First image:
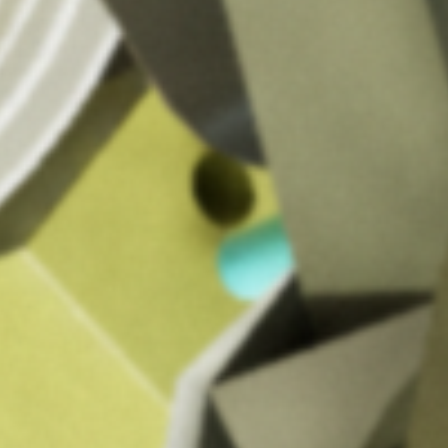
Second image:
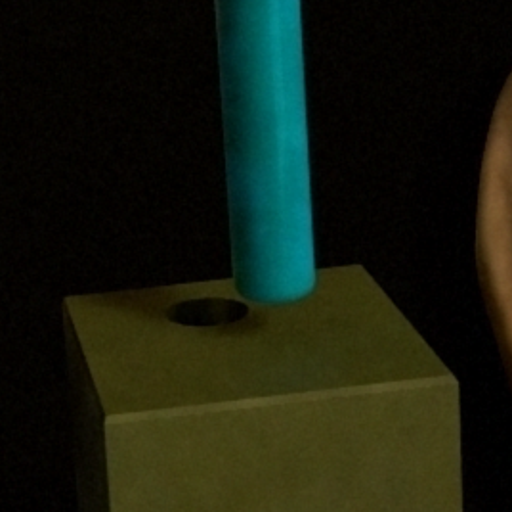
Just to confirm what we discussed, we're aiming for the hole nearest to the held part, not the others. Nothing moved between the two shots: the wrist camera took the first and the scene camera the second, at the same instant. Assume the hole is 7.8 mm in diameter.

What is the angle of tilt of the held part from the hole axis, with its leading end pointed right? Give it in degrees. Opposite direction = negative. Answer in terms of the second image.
1
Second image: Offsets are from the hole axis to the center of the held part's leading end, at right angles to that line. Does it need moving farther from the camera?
Yes.
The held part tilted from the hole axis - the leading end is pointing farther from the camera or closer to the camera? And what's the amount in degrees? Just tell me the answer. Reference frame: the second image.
1° farther
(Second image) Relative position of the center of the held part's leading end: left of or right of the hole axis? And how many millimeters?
6.2 mm right
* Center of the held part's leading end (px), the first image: (241, 266)
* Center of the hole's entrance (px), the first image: (223, 188)
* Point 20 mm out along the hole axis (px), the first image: (350, 134)
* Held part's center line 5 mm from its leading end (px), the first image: (272, 254)
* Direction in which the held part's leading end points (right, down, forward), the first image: [-0.61, 0.30, 0.73]
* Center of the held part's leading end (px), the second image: (274, 293)
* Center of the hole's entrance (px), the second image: (206, 311)
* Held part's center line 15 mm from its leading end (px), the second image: (265, 130)
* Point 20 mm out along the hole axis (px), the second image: (194, 100)
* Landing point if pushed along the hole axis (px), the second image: (276, 332)
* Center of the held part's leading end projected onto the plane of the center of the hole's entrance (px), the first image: (219, 275)
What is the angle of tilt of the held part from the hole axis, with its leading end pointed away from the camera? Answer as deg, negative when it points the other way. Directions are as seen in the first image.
1
